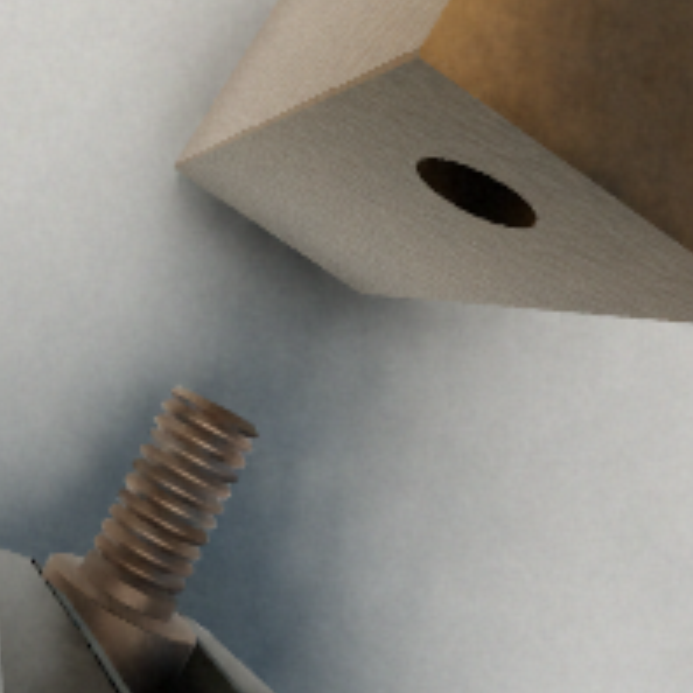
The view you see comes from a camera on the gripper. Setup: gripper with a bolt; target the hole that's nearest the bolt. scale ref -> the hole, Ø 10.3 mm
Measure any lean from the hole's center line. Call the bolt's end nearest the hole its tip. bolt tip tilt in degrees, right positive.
-5
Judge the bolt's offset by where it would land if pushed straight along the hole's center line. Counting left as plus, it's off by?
9 mm
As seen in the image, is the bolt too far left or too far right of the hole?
Too far left
